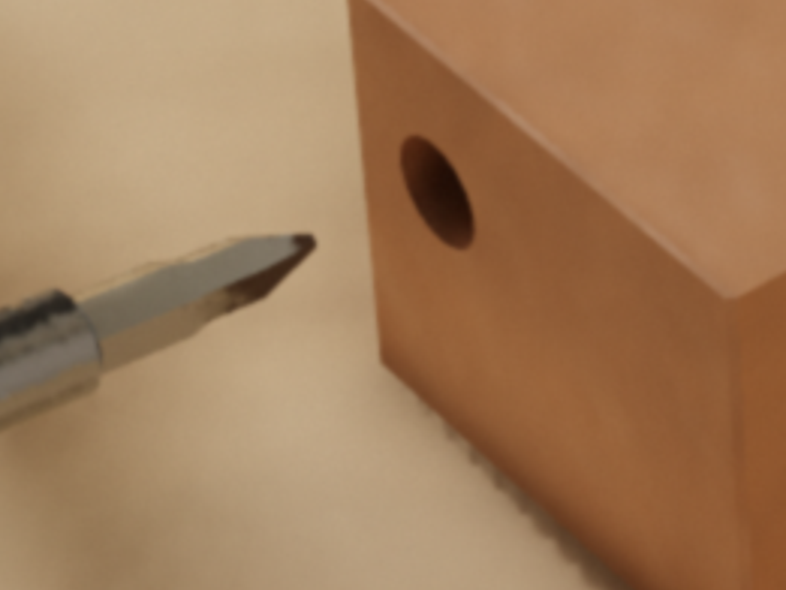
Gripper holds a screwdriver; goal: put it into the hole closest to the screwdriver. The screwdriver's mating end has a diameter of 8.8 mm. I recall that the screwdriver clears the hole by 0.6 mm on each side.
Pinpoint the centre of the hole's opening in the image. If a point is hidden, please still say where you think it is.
[437, 192]
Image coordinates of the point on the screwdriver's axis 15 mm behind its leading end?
[148, 308]
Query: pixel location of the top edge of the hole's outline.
[408, 136]
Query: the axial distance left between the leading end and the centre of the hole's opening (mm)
13.4
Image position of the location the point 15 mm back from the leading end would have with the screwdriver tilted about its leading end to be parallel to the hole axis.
[150, 323]
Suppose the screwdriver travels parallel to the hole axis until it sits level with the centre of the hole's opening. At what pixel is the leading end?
[452, 167]
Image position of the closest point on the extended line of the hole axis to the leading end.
[296, 265]
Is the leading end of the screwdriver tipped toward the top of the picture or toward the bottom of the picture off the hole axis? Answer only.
Down
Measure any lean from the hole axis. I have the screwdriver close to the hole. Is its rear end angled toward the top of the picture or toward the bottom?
Top
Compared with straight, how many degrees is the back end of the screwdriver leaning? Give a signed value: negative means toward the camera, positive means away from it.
-4°
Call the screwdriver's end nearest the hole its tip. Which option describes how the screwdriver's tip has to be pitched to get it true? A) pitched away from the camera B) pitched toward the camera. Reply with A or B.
B
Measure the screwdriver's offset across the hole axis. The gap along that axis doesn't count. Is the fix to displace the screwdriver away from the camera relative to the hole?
Yes
